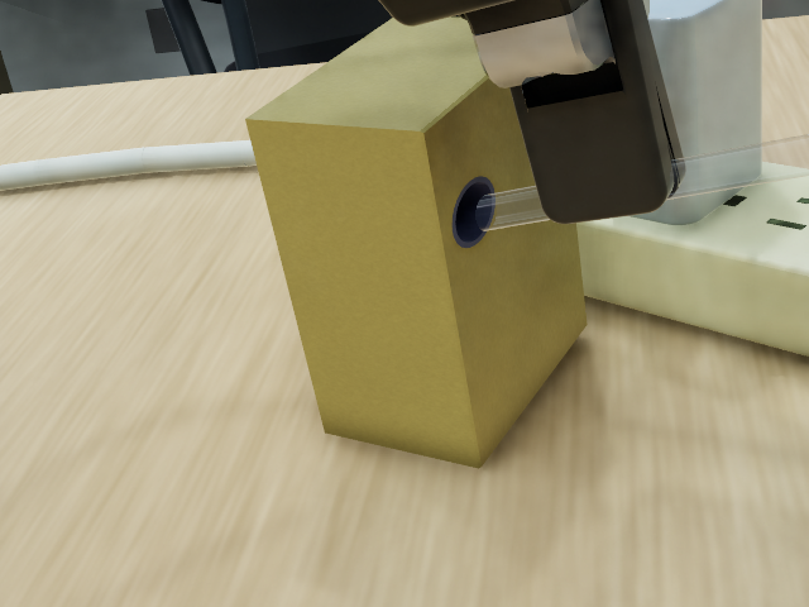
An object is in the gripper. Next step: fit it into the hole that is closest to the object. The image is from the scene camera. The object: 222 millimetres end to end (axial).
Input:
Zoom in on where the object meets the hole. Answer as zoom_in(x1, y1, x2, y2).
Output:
zoom_in(430, 170, 560, 300)
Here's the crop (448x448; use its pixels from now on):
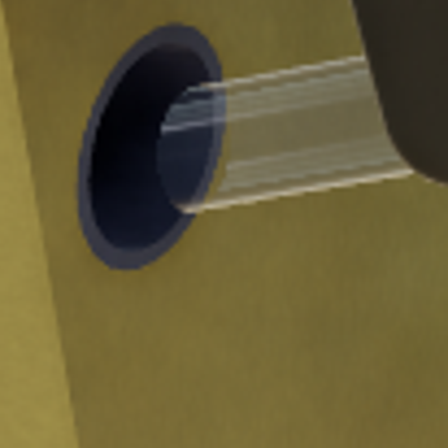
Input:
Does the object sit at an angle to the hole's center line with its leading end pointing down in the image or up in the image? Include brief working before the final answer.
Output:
Leading end at [194, 148]
10 mm back along its center line: [364, 117]
If it were straight, that would be at [365, 166]
The difference has a component of 48.6 px up in the image
At about 19.36 px/mm, that's 48.6 / 19.36 = 2.5 mm
Its rear end leans asin(2.5 / 10) = 14° that way, so its leading end points down in the image
So: Down
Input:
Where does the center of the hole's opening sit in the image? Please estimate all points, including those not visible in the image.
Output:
[153, 146]
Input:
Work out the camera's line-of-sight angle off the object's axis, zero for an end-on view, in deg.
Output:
64°
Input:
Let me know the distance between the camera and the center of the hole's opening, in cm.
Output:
22.0 cm
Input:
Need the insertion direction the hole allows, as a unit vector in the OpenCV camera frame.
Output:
[-0.85, -0.13, 0.51]
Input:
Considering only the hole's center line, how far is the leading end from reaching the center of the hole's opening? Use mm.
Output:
2.4 mm
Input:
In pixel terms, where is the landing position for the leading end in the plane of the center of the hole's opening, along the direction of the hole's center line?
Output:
[154, 144]
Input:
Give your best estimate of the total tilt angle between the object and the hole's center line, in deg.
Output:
15°
